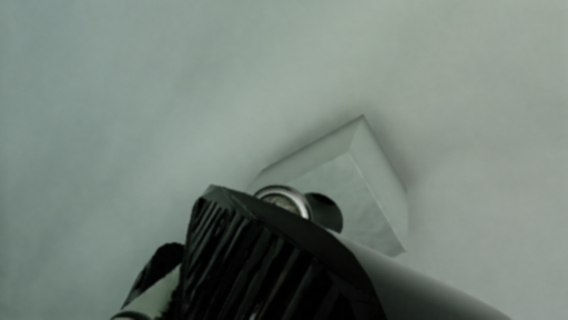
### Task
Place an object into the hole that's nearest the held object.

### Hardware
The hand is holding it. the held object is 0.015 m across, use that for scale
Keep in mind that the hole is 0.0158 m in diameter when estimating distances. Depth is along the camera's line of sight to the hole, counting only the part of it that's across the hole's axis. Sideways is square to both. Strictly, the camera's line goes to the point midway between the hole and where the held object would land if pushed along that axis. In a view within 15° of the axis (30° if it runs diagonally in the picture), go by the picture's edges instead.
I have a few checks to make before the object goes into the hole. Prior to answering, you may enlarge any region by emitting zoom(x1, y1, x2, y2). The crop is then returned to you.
zoom(180, 60, 420, 300)
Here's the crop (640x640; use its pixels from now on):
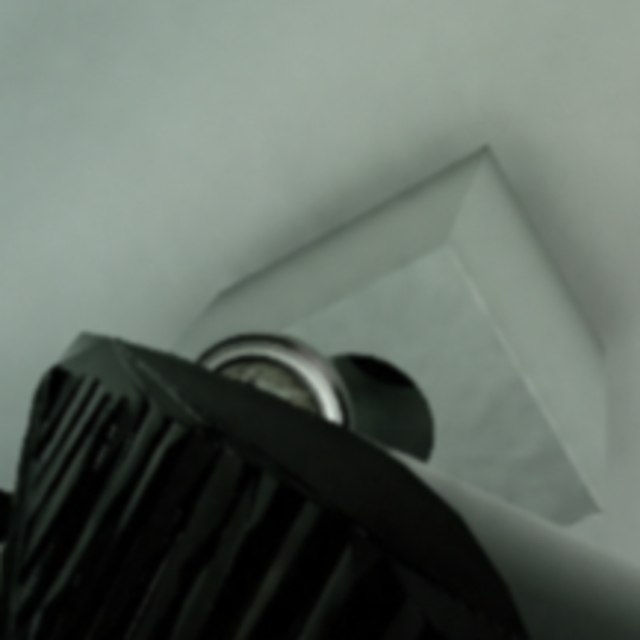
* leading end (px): (269, 415)
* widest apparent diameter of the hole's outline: 158 px
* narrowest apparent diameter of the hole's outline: 141 px
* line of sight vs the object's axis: 27°
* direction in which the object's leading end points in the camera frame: [0.32, -0.20, 0.93]
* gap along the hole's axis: 20.7 mm
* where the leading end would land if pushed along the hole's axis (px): (320, 331)

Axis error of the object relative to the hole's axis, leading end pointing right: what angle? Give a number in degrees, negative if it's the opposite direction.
6

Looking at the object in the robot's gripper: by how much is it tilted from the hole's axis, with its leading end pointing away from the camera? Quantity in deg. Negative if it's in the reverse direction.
3

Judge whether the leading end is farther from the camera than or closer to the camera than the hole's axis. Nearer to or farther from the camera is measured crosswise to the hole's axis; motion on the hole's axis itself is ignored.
closer

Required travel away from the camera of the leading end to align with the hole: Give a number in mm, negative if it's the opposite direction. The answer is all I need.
7.5
